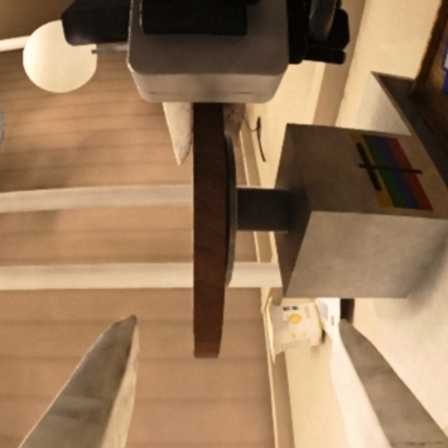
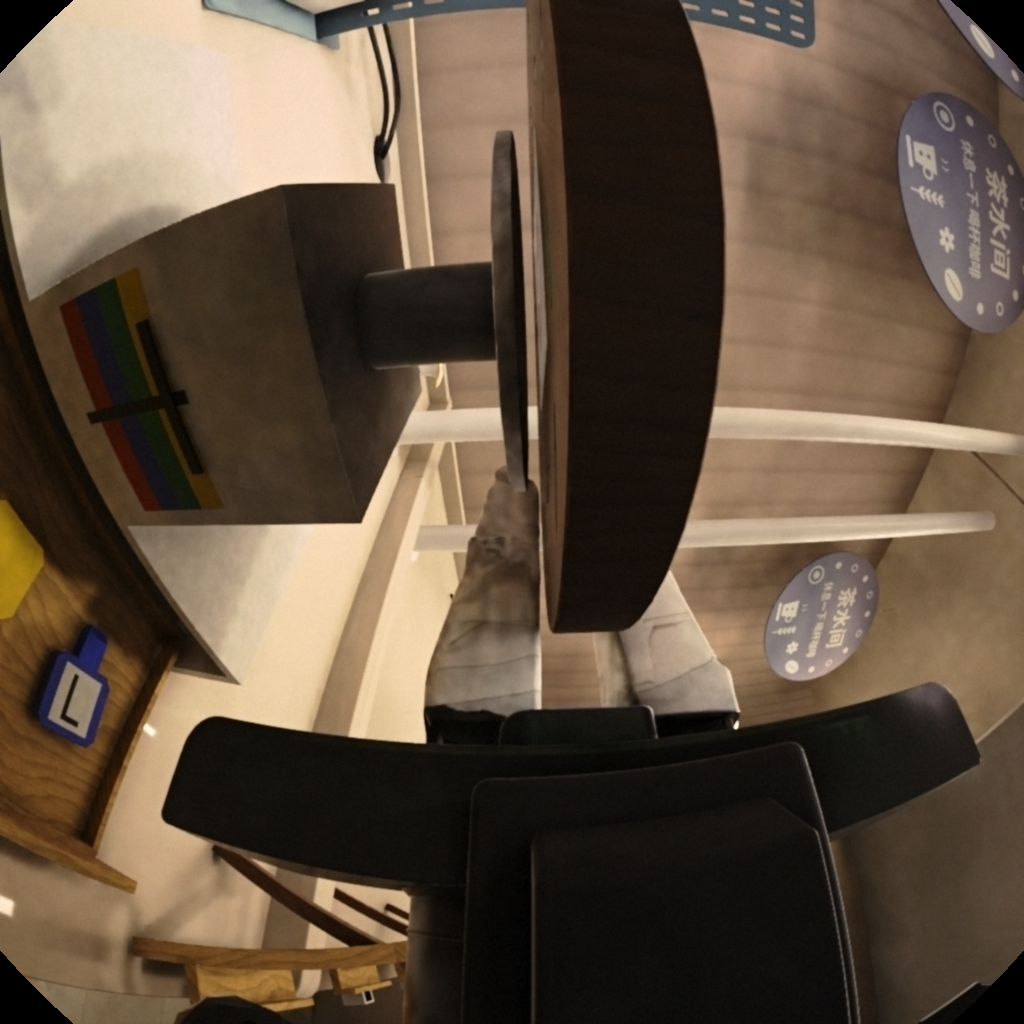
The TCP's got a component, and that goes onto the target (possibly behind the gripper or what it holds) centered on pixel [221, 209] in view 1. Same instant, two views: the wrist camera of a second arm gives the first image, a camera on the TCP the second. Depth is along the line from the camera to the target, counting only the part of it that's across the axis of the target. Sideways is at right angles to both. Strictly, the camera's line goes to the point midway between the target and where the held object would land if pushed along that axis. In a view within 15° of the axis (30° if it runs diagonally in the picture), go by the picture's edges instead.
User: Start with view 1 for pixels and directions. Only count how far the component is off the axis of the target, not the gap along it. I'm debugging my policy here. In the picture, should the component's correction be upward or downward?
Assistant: Upward

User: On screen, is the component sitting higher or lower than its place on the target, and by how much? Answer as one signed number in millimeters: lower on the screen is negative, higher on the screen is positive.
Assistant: -3.4 mm

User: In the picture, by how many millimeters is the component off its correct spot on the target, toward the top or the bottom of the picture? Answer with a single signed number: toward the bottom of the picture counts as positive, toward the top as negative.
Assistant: +3.4 mm

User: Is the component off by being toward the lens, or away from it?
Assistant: Toward the lens, 5.9 mm.

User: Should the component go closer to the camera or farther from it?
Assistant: Farther

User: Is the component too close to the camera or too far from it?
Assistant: Too close
